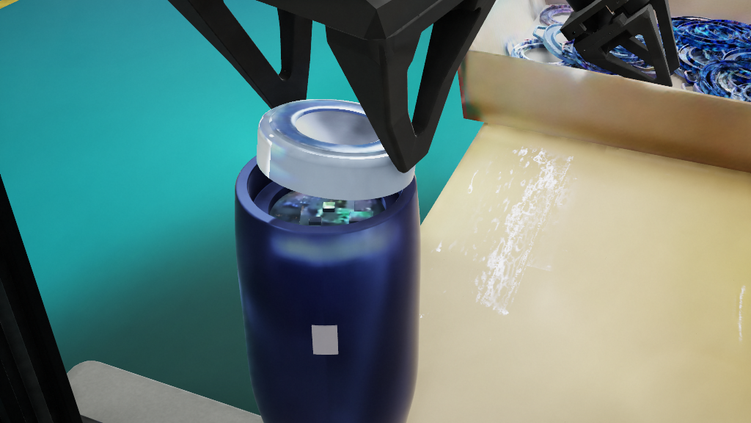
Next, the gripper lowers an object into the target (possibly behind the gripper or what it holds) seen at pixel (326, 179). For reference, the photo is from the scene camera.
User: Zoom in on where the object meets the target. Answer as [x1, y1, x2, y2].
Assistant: [150, 50, 450, 350]
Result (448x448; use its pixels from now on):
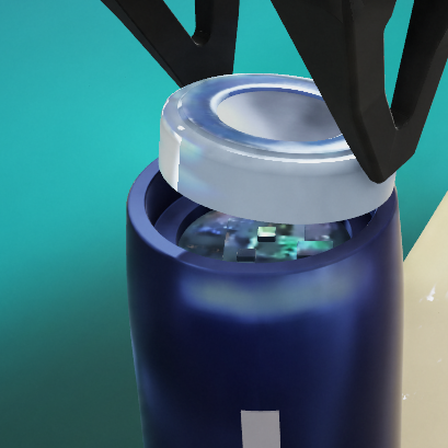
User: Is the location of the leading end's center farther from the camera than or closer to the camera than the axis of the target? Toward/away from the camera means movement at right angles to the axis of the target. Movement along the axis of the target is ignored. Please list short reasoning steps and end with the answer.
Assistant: Leading end at [277, 168], target at [262, 193]
Gap along the axis ≈ 12.7 mm
Pushed straight in, it lands at [278, 209]
Its miss has a component of 17.0 px closer to the camera
Scale that way ≈ 2.09 px/mm
Offset = 17.0 / 2.09 = 8.1 mm
Final answer: closer
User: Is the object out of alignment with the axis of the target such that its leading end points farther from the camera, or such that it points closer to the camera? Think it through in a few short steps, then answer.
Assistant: If it were straight, the object would be seen about 58° from end-on
It's seen about 65° from end-on
Its rear end leans 65 - 58 = 7° farther from the camera, so its leading end points closer to the camera
Final answer: closer
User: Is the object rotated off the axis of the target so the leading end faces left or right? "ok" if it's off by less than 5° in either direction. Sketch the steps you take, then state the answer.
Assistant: Leading end at [277, 168]
10 mm back along its center line: [281, 132]
If it were straight, that would be at [276, 134]
The difference has a component of 5.1 px right
At about 4.01 px/mm, that's 5.1 / 4.01 = 1.3 mm
Its rear end leans asin(1.3 / 10) = 7° that way, so its leading end points left
Final answer: left
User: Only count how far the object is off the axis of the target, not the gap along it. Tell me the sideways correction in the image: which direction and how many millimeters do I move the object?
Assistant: Left, 4.1 mm
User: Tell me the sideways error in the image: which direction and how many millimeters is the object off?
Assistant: Right, 4.1 mm
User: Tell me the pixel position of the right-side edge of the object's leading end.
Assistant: [393, 177]
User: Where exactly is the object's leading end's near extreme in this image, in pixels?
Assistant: [282, 223]
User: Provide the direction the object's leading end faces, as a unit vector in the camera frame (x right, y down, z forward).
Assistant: [-0.12, 0.87, 0.47]
